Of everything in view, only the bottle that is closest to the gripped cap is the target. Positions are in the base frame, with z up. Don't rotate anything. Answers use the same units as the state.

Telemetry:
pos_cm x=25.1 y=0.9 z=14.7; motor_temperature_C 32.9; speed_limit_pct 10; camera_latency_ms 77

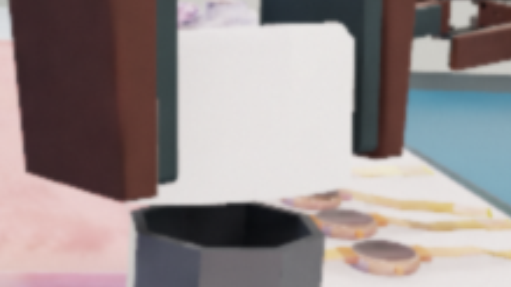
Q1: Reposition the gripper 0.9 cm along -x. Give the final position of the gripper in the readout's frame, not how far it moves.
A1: x=24.2 y=0.9 z=14.7

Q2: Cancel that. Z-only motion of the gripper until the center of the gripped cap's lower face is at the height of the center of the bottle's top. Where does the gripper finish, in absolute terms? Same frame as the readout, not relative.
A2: x=25.1 y=0.9 z=14.4

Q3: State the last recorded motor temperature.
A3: 32.9 C
